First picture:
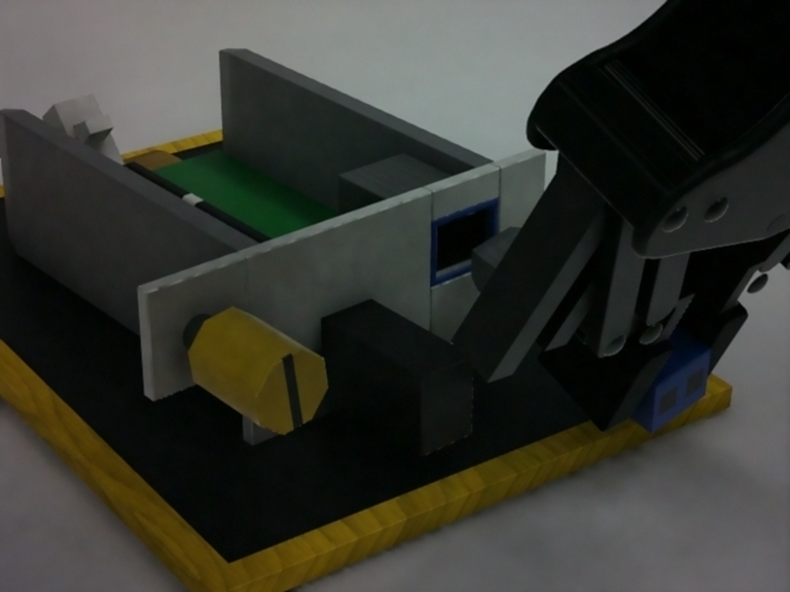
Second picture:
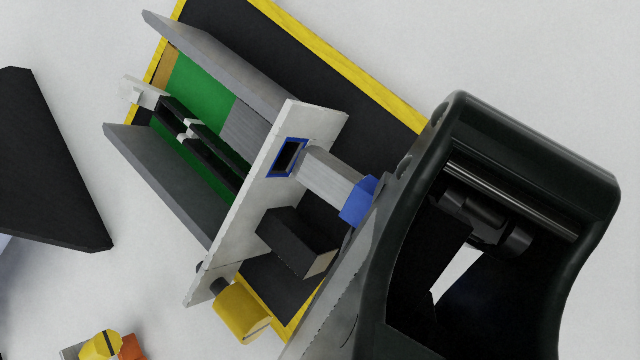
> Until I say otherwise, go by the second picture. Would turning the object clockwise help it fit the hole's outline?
Yes.

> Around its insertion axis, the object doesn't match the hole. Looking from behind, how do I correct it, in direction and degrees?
Clockwise by 12°

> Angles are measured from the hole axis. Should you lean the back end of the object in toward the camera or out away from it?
toward

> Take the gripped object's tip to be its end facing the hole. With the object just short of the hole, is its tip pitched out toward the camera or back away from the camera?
Out toward the camera

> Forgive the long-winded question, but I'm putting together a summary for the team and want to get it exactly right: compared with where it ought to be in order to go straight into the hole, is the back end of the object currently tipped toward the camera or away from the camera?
Away

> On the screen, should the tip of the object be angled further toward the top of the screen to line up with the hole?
Yes

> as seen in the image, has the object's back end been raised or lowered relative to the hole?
it's been raised.

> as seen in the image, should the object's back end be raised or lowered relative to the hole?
it should be lowered.

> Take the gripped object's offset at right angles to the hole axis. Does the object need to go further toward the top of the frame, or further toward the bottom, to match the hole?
Further toward the bottom

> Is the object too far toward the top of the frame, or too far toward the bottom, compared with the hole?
Too far toward the top

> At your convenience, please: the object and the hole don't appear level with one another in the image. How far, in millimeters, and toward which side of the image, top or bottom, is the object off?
Toward the top, 3.1 mm
